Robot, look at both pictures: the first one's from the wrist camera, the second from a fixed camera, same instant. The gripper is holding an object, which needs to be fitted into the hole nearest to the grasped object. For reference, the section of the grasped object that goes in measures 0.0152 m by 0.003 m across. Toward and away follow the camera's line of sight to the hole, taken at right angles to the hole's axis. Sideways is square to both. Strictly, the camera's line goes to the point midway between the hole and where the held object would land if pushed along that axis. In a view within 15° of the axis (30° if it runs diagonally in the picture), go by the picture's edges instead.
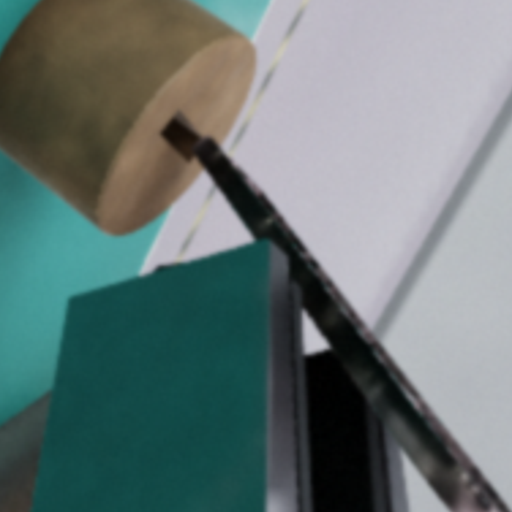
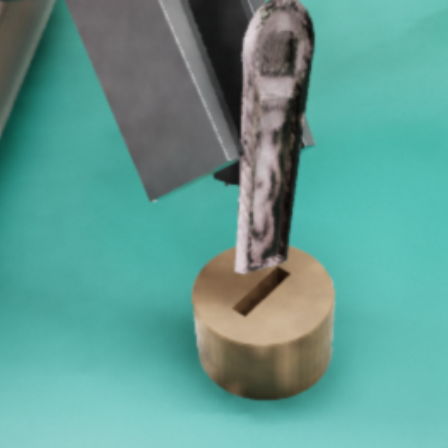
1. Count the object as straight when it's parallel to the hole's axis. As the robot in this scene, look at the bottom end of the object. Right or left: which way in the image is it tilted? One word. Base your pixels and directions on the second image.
left
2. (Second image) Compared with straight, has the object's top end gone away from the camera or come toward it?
Away
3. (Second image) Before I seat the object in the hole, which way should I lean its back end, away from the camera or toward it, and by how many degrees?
Toward the camera, by 31 degrees.
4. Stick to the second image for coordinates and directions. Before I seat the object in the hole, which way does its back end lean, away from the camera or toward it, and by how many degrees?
Away from the camera, by 31 degrees.
